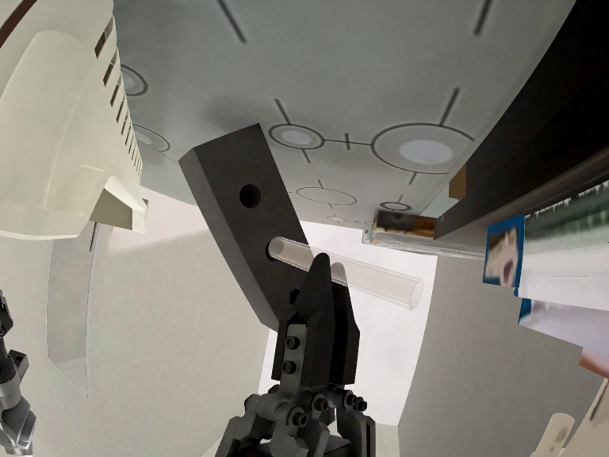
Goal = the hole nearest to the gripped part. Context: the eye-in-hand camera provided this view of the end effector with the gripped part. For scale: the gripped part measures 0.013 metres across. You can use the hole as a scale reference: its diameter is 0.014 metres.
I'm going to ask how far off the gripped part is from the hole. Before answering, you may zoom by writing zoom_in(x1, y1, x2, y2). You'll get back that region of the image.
zoom_in(230, 180, 330, 280)
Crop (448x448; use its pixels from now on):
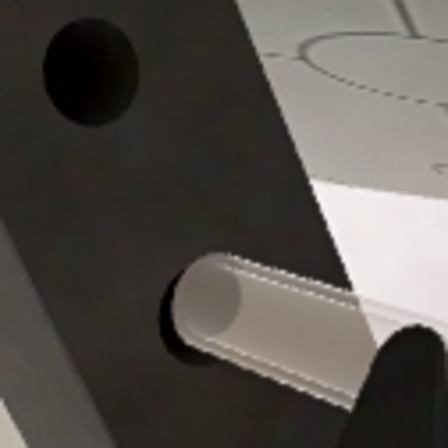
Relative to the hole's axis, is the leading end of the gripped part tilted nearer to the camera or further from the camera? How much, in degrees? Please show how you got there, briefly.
Leading end at (212, 301)
20 mm back along its center line: (312, 337)
If it were straight, that would be at (305, 315)
The difference has a component of 11.8 px further from the camera
At about 6.49 px/mm, that's 11.8 / 6.49 = 1.8 mm
Its tail end leans asin(1.8 / 20) = 5° that way, so its leading end points nearer to the camera
Final answer: nearer, 5°
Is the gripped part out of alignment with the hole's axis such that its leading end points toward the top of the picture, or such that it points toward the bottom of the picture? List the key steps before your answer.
Leading end at (212, 301)
20 mm back along its center line: (312, 337)
If it were straight, that would be at (305, 315)
The difference has a component of 20.7 px toward the bottom of the picture
At about 8.33 px/mm, that's 20.7 / 8.33 = 2.5 mm
Its tail end leans asin(2.5 / 20) = 7° that way, so its leading end points toward the top of the picture
Final answer: up
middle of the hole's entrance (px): (202, 316)
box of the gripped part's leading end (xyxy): [172, 253, 249, 348]
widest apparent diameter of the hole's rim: 103 px
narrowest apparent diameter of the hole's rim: 86 px
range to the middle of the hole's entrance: 16.3 cm
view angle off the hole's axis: 34°
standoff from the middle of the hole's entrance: 2.0 mm
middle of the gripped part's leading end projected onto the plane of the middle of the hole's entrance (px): (203, 300)
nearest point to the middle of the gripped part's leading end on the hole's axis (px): (210, 317)
